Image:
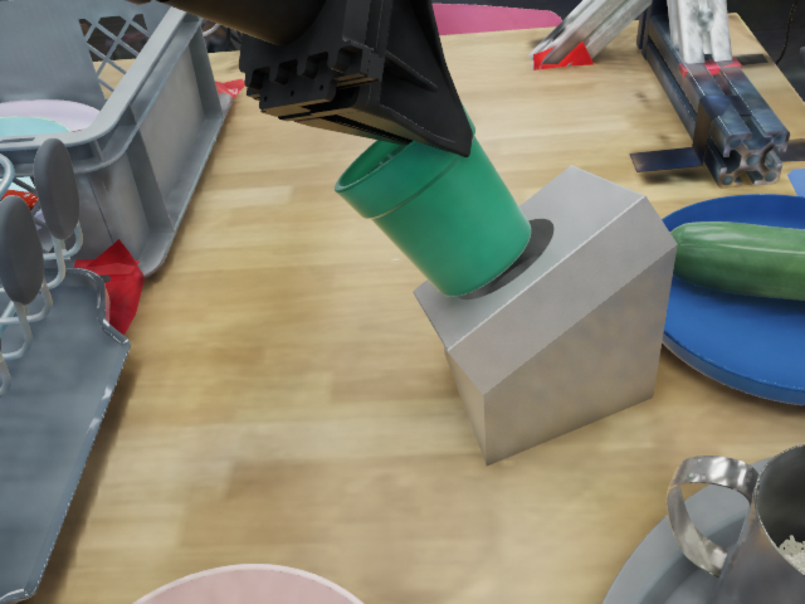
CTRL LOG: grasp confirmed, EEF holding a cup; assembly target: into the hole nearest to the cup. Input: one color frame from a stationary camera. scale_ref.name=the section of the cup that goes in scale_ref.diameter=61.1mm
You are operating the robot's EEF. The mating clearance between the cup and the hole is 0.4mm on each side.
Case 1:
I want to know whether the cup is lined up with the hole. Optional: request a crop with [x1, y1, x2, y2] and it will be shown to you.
[350, 110, 610, 370]
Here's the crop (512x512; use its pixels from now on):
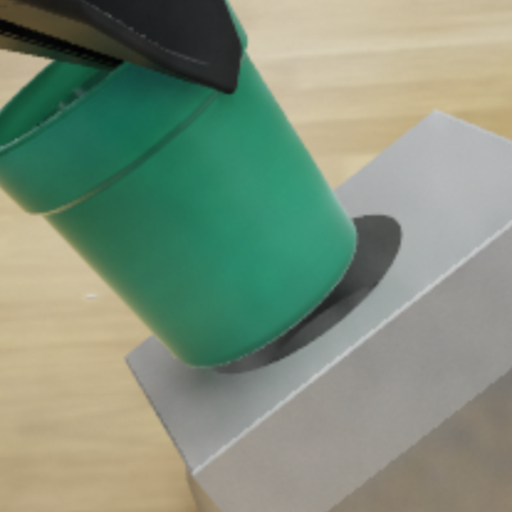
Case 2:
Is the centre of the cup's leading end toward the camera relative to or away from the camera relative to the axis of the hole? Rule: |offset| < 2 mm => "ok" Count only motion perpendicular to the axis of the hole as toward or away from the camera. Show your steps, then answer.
Leading end at (271, 300), hole at (300, 292)
Gap along the axis ≈ 0.9 mm
Pushed straight in, it lands at (273, 303)
Its miss has a component of 7.8 px away from the camera
Scale that way ≈ 1.41 px/mm
Offset = 7.8 / 1.41 = 5.5 mm
=> away
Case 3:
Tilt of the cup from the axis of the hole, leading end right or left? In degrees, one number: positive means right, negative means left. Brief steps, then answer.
Leading end at (271, 300)
50 mm back along its center line: (158, 155)
If it were straight, that would be at (160, 156)
The difference has a component of 1.0 px left
At about 3.94 px/mm, that's 1.0 / 3.94 = 0.3 mm
Its tail end leans asin(0.3 / 50) = 0° that way
=> 0
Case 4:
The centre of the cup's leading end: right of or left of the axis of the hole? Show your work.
Leading end at (271, 300), hole at (300, 292)
Gap along the axis ≈ 0.9 mm
Pushed straight in, it lands at (273, 303)
Its miss has a component of 27.9 px left
Scale that way ≈ 3.81 px/mm
Offset = 27.9 / 3.81 = 7.3 mm
=> left
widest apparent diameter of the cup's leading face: 211 px
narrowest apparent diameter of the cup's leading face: 71 px
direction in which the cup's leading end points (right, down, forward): [0.61, 0.73, 0.31]
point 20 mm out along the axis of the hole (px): (256, 235)
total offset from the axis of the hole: 9.2 mm
